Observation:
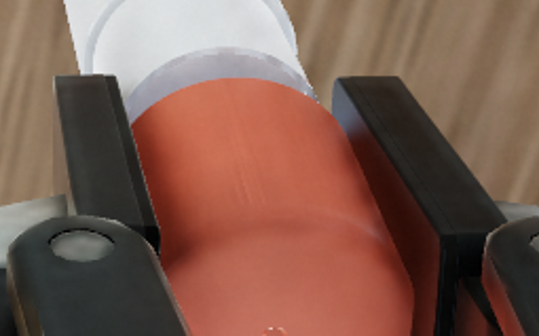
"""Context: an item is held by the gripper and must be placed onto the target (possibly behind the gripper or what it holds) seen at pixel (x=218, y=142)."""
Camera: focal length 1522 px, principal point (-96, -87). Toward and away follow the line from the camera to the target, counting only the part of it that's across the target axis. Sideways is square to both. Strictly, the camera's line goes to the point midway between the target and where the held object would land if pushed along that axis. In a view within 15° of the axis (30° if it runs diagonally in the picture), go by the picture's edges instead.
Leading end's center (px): (230, 187)
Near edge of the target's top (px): (185, 53)
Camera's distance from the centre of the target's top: 17.1 cm
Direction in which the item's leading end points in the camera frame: [0.04, -0.36, 0.93]
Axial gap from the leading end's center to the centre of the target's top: 4.7 mm
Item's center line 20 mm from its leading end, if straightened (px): (272, 298)
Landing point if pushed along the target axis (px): (222, 165)

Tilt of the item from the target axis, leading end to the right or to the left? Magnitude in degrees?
Right, 2°

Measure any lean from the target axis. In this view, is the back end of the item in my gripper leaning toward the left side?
Yes

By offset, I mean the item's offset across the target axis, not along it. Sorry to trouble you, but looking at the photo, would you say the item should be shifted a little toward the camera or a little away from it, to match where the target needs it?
toward

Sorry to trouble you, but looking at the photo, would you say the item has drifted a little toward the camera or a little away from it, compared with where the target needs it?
away
